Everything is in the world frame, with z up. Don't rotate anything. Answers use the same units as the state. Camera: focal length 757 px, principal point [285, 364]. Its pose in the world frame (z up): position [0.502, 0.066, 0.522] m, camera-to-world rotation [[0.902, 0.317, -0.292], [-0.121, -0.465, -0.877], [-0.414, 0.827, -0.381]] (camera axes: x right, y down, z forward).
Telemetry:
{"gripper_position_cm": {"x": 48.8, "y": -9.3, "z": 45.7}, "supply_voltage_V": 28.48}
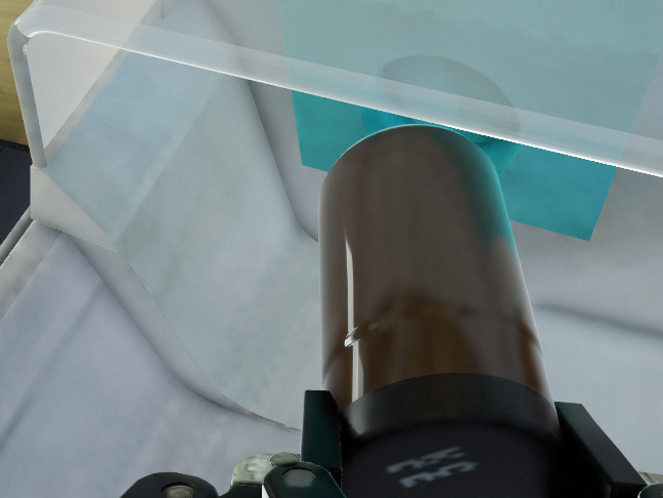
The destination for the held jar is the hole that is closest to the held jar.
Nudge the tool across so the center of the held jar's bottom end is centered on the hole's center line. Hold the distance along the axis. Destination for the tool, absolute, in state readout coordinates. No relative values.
{"x": 48.7, "y": -9.7, "z": 45.7}
